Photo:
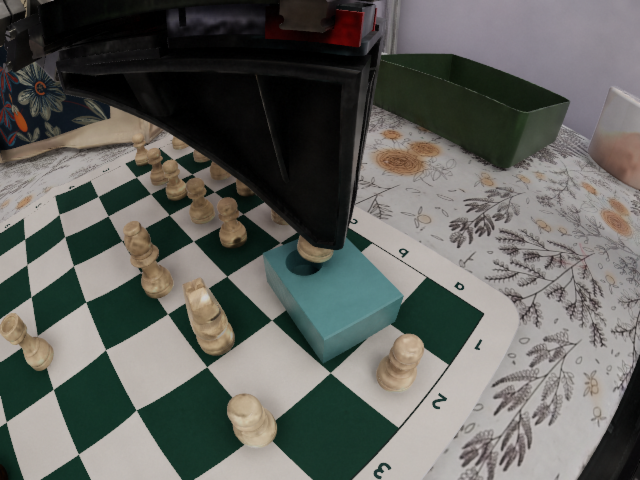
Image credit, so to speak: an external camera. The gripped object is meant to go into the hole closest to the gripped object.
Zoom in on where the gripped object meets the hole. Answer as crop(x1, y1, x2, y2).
crop(260, 210, 360, 310)
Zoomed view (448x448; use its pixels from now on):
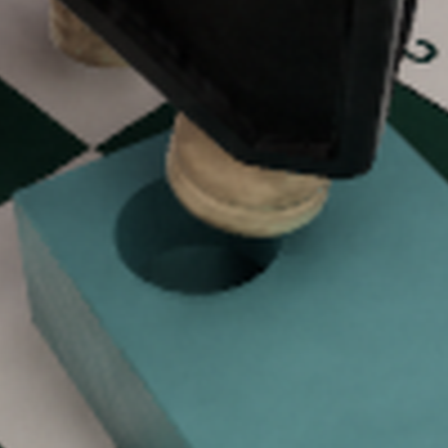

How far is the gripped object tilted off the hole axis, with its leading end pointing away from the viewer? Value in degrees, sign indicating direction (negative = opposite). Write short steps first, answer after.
Leading end at (247, 175)
10 mm back along its center line: (264, 104)
If it were straight, that would be at (248, 99)
The difference has a component of 4.3 px toward the viewer
At about 6.98 px/mm, that's 4.3 / 6.98 = 0.6 mm
Its tail end leans asin(0.6 / 10) = 3° that way, so its leading end points away from the viewer
So: 3

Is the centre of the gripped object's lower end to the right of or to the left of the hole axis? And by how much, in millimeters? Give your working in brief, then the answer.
Leading end at (247, 175), hole at (198, 230)
Gap along the axis ≈ 5.3 mm
Pushed straight in, it lands at (247, 211)
Its miss has a component of 49.3 px to the right
Scale that way ≈ 9.85 px/mm
Offset = 49.3 / 9.85 = 5.0 mm
So: right, 5.0 mm

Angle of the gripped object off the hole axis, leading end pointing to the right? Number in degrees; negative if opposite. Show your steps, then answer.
Leading end at (247, 175)
10 mm back along its center line: (264, 104)
If it were straight, that would be at (248, 99)
The difference has a component of 16.3 px to the right
At about 10.54 px/mm, that's 16.3 / 10.54 = 1.5 mm
Its tail end leans asin(1.5 / 10) = 9° that way, so its leading end points to the left
So: -9

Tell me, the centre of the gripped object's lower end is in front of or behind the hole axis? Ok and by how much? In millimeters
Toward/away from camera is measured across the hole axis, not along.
behind, 2.5 mm

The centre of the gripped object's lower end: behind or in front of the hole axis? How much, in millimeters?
behind, 2.5 mm
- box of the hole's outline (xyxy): [114, 171, 283, 294]
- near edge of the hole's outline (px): (198, 294)
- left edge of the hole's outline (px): (113, 231)
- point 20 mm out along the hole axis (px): (194, 79)
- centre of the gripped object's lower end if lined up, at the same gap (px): (197, 193)
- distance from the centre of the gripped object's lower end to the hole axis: 5.6 mm
